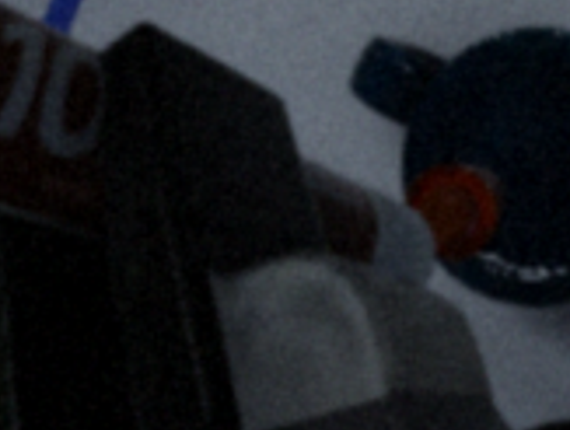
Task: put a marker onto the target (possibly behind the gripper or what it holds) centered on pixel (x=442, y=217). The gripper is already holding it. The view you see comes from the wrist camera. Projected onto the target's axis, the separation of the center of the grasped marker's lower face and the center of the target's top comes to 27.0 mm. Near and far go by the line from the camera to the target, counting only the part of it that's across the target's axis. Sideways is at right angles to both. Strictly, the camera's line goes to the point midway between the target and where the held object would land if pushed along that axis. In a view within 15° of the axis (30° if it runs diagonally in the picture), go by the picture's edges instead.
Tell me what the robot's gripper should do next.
Swing the marker's back end 24.1 degrees down in the image, pivoting on its leading end. Shift the marker 1 mm up in the image and 3 mm towards the camera. Then push it straight on.
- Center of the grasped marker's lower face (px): (384, 260)
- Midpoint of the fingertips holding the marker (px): (122, 127)
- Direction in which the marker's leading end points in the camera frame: [0.64, 0.29, 0.71]
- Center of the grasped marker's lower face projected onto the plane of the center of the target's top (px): (430, 231)
